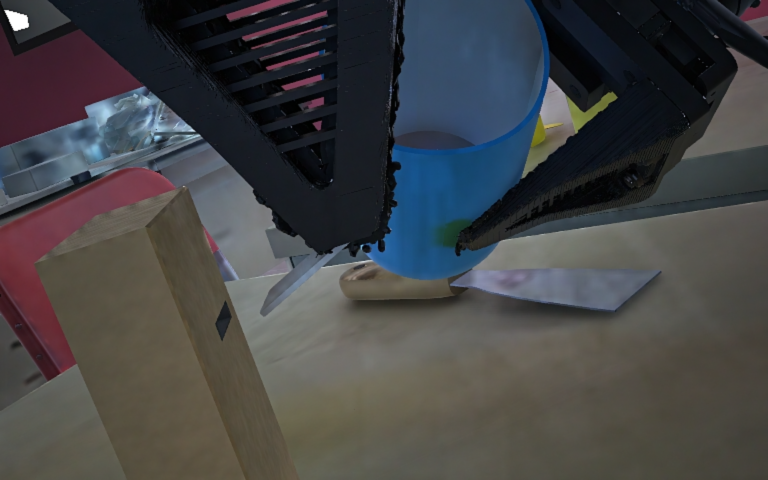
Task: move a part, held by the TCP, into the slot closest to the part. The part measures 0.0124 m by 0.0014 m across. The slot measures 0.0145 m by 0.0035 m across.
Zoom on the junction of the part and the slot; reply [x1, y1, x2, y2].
[200, 200, 380, 380]
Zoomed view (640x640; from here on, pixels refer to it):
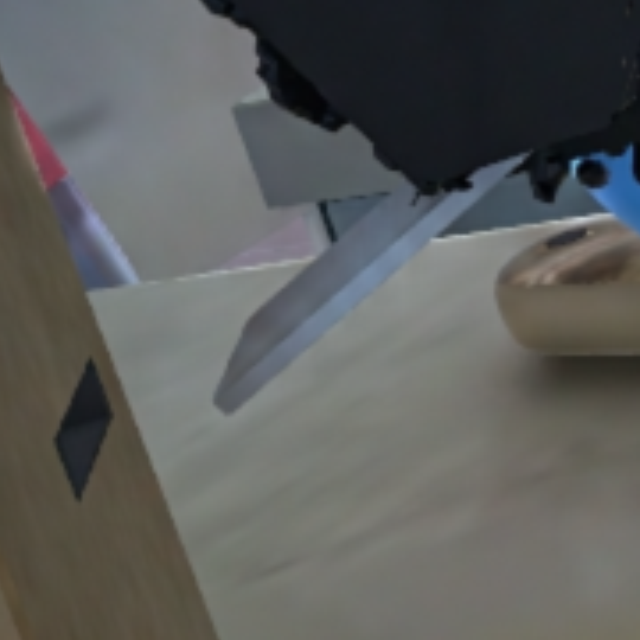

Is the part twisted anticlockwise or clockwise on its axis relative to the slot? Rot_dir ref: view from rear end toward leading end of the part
Anticlockwise

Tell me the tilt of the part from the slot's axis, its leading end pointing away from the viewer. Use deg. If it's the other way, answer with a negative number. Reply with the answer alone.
18

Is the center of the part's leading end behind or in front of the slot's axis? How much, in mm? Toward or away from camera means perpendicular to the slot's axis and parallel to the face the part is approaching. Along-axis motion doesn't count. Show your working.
Leading end at (235, 369), slot at (84, 427)
Gap along the axis ≈ 9.9 mm
Pushed straight in, it lands at (87, 417)
Its miss has a component of 5.1 px away from the viewer
Scale that way ≈ 3.57 px/mm
Offset = 5.1 / 3.57 = 1.4 mm
Answer: Behind, 1.4 mm

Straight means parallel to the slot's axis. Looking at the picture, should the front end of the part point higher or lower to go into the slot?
higher

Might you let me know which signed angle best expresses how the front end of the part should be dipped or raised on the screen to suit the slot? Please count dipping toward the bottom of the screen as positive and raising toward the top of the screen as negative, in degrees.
-21°

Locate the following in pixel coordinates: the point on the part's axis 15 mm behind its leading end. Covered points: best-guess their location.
(400, 225)

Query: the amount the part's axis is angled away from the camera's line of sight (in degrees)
64 degrees

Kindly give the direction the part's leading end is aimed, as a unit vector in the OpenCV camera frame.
[-0.72, 0.62, 0.31]

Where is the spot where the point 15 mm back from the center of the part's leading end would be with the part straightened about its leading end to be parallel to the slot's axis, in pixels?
(459, 296)
